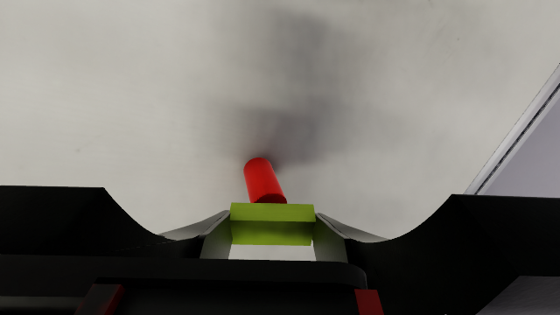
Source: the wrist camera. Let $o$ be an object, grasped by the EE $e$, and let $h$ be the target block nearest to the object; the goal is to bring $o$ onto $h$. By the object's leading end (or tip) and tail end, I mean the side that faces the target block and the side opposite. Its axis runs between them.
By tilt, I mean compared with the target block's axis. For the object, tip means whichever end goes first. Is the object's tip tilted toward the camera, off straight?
Yes.

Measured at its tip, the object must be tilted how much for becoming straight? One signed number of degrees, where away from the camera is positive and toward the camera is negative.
+8°

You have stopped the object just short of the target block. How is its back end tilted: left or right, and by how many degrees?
Left, 16°

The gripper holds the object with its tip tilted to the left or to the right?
The tip is tilted to the right.

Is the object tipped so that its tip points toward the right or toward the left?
Its tip points toward the right.
